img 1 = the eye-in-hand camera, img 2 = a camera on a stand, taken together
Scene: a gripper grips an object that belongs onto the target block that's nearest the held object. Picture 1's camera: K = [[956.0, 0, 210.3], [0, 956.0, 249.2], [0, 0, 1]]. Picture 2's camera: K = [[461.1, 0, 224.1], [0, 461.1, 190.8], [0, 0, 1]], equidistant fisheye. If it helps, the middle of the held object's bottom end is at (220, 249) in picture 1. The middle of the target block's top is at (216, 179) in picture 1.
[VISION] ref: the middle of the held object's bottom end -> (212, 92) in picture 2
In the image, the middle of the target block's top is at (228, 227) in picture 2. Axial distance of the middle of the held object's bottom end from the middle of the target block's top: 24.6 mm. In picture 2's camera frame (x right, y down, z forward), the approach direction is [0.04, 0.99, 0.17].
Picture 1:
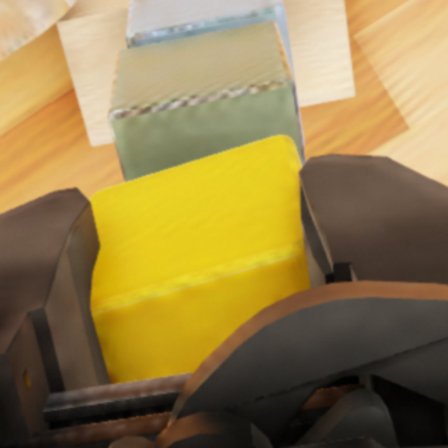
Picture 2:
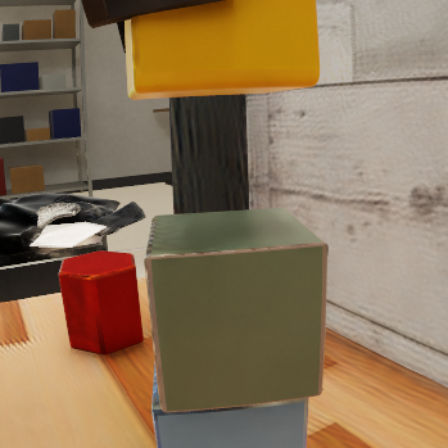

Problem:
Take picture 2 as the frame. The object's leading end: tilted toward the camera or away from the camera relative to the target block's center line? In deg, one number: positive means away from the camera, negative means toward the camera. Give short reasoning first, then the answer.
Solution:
Leading end at (212, 92)
10 mm back along its center line: (210, 37)
If it were straight, that would be at (210, 37)
The difference has a component of 0.1 px toward the camera
At about 0.92 px/mm, that's 0.1 / 0.92 = 0.1 mm
Its back end leans asin(0.1 / 10) = 1° that way, so its leading end points away from the camera
=> 1
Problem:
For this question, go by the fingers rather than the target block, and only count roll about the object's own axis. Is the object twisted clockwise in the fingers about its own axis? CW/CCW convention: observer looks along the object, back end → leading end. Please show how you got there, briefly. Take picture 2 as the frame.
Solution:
Across its leading end, its midline runs from (130, 97) to (289, 90)
Square in the fingers, that would run from (130, 98) to (293, 89)
So it's rolled about 9° counterclockwise
=> no
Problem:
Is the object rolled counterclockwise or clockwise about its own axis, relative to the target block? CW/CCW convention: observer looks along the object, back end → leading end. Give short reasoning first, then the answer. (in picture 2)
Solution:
Across its leading end, its midline runs from (130, 97) to (289, 90)
Matched to the target block, that would run from (130, 98) to (293, 89)
So it's rolled about 7° counterclockwise
=> counterclockwise
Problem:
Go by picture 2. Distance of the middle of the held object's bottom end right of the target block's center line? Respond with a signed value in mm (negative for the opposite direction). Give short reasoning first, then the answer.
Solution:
Leading end at (212, 92), target block at (228, 227)
Gap along the axis ≈ 24.6 mm
Pushed straight on, it lands at (218, 227)
Its miss has a component of 9.1 px left
Scale that way ≈ 5.42 px/mm
Offset = 9.1 / 5.42 = 1.7 mm
=> -1.7
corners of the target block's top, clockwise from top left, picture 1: (104, 113), (295, 77), (319, 239), (146, 270)
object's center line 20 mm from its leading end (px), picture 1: (225, 333)
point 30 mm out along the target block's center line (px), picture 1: (225, 280)
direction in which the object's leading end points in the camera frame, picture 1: [-0.03, -0.52, 0.86]
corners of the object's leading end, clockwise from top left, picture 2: (133, 93), (322, 86), (265, 93), (128, 100)
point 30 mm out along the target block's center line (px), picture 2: (221, 62)
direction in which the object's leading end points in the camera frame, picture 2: [0.05, 0.98, 0.17]
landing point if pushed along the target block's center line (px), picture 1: (213, 170)
